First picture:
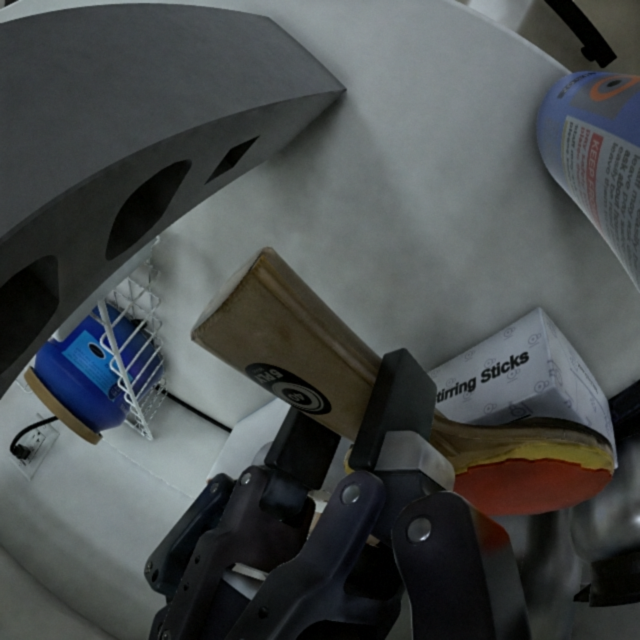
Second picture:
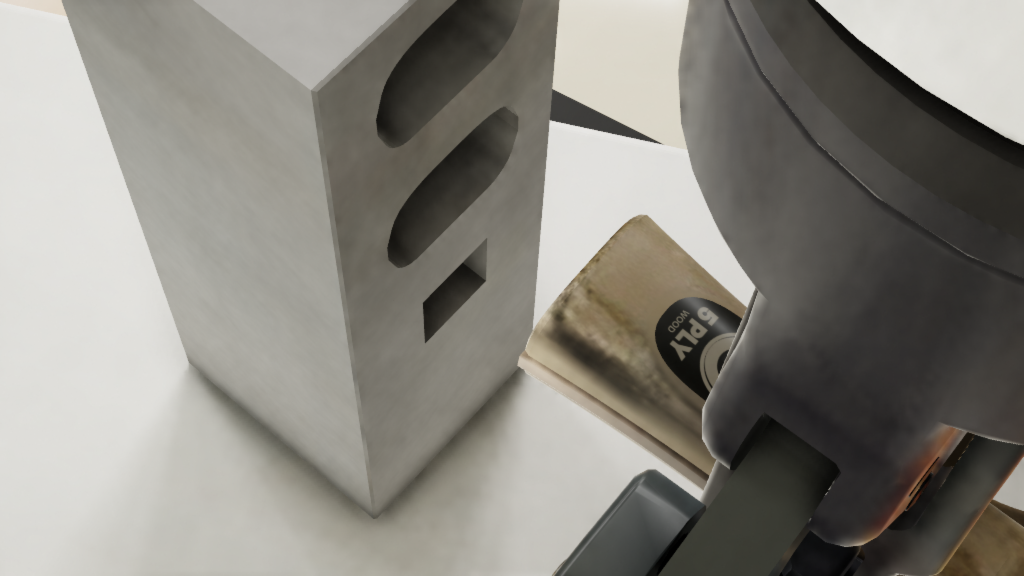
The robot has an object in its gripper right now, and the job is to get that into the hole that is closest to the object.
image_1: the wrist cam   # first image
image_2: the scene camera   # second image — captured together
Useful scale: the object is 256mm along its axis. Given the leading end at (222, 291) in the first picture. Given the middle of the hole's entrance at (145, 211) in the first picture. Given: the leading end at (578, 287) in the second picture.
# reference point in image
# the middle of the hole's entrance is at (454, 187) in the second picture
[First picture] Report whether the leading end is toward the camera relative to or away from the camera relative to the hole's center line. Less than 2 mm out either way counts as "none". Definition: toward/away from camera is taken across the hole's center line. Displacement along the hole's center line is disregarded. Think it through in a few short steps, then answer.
The first picture: leading end at (222, 291), hole at (145, 211)
The second picture: leading end at (578, 287), hole at (454, 187)
Let g be the gap along the axis, d the offset away from the first picture's camera, and s the offset downward in the first picture
s ≈ 0.6 mm
In the first picture it looks 27.7 mm out along the axis: 0.96 g + 0.28 d = 27.7
In the second picture it looks 0.6 mm across the axis (down is positive): 0.98 d + 0.22 s = 0.6
Solving: g = 28.7 mm, d = 0.5 mm
Final answer: none

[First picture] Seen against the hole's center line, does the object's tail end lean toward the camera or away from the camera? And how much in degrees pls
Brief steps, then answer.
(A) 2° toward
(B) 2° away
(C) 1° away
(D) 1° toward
If it were straight, the object would be seen about 94° from end-on
It's seen about 96° from end-on
Its tail end leans 96 - 94 = 2° away from the camera, so its leading end points toward the camera
Final answer: B

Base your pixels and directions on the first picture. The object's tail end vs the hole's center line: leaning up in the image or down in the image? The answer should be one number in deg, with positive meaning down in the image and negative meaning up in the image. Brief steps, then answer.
Leading end at (222, 291)
50 mm back along its center line: (349, 394)
If it were straight, that would be at (346, 404)
The difference has a component of 9.7 px up in the image
At about 3.2 px/mm, that's 9.7 / 3.2 = 3.0 mm
Its tail end leans asin(3.0 / 50) = 3° that way, so its leading end points down in the image
Final answer: -3
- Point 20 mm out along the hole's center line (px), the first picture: (199, 265)
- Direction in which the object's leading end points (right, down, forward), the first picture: [-0.68, -0.61, -0.39]
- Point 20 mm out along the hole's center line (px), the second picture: (542, 254)
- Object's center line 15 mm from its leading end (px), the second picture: (647, 343)
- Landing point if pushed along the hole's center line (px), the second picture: (451, 189)
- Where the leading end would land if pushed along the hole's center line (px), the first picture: (144, 214)
